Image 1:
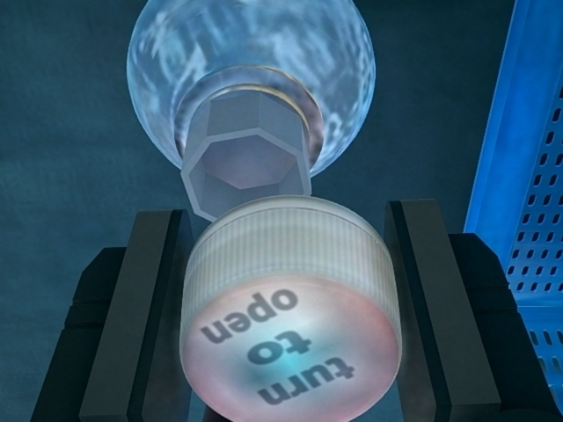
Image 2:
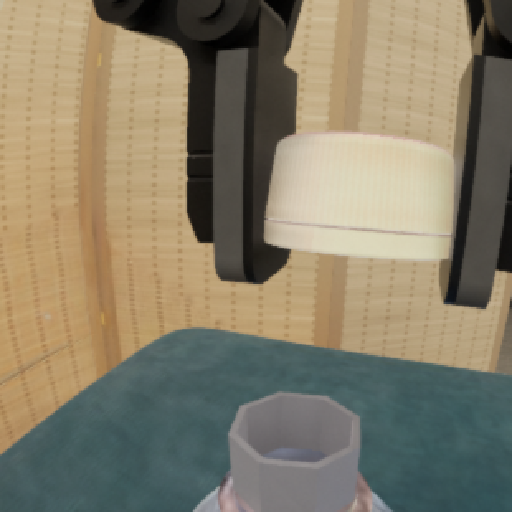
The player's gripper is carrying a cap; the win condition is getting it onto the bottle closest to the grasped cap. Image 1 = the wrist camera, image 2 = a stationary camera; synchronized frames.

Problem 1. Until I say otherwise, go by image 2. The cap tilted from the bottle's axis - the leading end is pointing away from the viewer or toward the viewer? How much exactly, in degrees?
6 degrees toward
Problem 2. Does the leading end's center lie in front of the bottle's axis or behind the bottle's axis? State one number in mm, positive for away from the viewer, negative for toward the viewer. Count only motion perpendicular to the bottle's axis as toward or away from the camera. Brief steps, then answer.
Image 2: leading end at [357, 246], bottle at [296, 425]
Image 1: leading end at [289, 282], bottle at [246, 183]
Let g be the gap along the axis, d the offset away from image 2's camera, and s the offset to the right in image 2
s ≈ 8.6 mm
In image 2 it looks 29.2 mm out along the axis: 0.82 g + 0.57 d - 0.04 s = 29.2
In image 1 it looks 14.5 mm out along the axis: 0.58 g - 0.78 d - 0.24 s = 14.5
Solving: g = 33.5 mm, d = 3.7 mm
Answer: 3.7
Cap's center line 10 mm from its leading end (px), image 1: [290, 327]
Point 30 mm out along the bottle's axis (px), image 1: [241, 293]
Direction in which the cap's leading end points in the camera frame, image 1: [0.01, -0.53, 0.85]
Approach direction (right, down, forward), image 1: [-0.01, -0.61, 0.79]
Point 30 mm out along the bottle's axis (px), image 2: [302, 268]
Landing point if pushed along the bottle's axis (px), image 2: [342, 417]
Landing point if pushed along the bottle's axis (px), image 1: [285, 159]
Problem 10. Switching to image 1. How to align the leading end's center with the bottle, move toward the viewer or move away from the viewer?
Away
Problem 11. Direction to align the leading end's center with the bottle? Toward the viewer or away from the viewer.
Away
